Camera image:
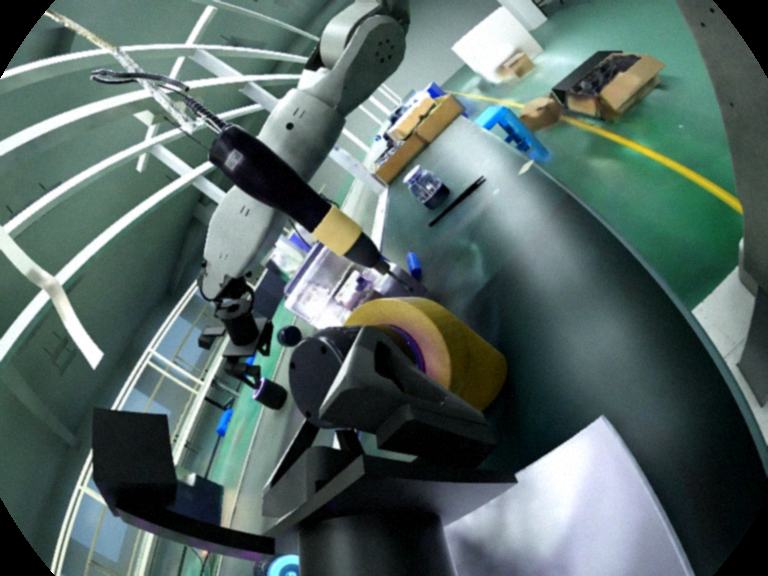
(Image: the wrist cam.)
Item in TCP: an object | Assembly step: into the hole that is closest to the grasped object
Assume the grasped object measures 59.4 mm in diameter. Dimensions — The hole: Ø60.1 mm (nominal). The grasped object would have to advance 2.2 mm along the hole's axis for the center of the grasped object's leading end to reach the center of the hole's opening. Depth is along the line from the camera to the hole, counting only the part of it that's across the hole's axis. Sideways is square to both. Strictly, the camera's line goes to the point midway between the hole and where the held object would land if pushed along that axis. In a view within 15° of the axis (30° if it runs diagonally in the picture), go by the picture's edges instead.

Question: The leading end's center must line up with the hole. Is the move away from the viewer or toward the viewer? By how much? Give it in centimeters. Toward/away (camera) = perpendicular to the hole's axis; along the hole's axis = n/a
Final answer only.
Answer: 0.12 cm away

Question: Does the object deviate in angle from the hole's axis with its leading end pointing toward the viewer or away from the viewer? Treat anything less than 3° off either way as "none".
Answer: none

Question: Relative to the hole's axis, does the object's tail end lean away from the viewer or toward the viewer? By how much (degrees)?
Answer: 1° away

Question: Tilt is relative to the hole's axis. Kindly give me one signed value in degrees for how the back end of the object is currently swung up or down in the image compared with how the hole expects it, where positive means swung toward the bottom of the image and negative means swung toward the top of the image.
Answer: -3°

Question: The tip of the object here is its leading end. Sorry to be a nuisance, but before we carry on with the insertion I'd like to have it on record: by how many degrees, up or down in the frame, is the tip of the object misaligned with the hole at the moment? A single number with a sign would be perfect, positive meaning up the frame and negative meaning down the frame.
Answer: -3°

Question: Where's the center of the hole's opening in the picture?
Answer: [386, 366]

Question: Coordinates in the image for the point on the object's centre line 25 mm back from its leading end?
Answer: [362, 372]

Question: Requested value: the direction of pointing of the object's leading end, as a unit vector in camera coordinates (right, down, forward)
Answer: [0.58, 0.05, 0.81]

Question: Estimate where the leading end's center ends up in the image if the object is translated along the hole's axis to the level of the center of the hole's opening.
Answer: [387, 365]

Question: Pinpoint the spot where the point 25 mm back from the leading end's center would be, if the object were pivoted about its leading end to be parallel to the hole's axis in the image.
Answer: [363, 374]

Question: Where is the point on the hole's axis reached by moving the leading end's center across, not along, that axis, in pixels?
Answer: [384, 367]
